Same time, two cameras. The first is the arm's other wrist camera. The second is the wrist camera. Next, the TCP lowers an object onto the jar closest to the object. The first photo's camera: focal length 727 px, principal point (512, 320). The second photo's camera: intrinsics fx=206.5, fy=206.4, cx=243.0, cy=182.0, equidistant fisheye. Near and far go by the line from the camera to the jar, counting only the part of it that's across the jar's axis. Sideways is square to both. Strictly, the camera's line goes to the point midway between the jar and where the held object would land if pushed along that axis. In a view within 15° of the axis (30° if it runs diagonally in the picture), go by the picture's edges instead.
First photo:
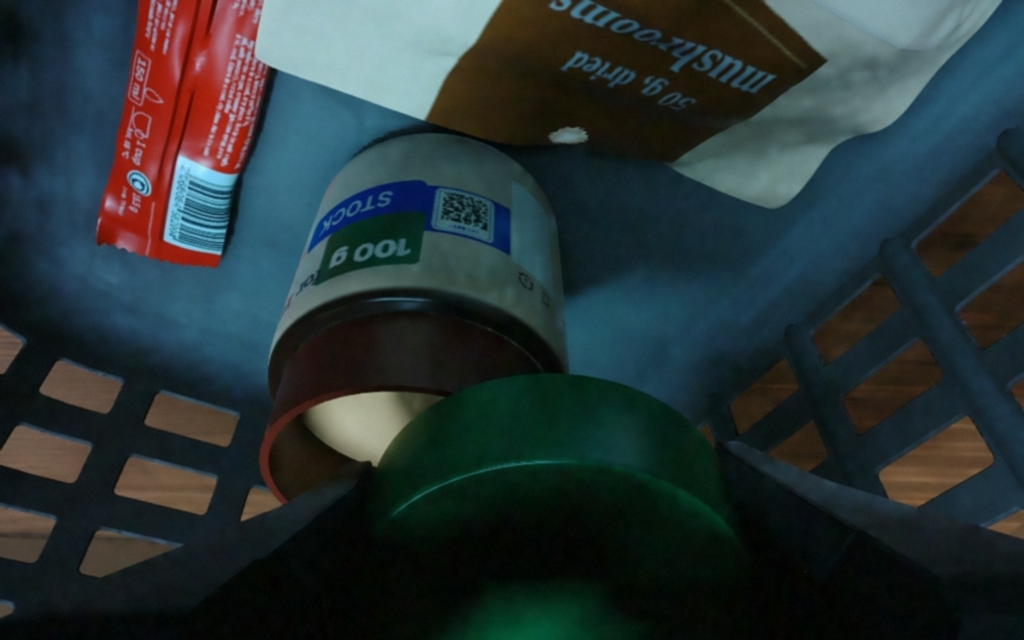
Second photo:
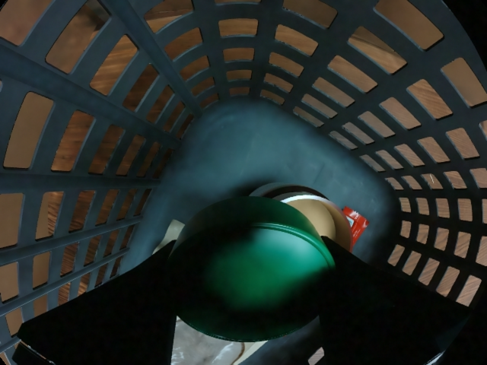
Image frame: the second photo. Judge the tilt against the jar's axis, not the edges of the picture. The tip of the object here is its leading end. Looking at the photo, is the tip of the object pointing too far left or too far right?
It's pointing too far right.

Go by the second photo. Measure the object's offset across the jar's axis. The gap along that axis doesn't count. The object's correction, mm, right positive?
26.1 mm

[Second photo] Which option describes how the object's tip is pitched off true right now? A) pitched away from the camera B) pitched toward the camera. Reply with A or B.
B

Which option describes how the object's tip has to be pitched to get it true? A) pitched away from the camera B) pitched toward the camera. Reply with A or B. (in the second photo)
A
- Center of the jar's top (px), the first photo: (409, 479)
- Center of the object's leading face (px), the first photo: (548, 518)
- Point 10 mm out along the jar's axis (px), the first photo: (403, 524)
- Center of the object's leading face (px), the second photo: (248, 266)
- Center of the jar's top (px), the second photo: (302, 252)
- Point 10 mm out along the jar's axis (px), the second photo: (308, 260)
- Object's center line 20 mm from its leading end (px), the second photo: (250, 298)
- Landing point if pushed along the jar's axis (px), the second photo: (248, 257)
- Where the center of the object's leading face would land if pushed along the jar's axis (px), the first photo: (546, 471)

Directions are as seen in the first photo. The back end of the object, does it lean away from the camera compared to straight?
No

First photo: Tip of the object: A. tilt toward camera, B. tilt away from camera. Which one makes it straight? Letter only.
A

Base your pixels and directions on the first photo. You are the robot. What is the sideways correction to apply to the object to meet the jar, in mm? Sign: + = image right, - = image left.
-27.3 mm
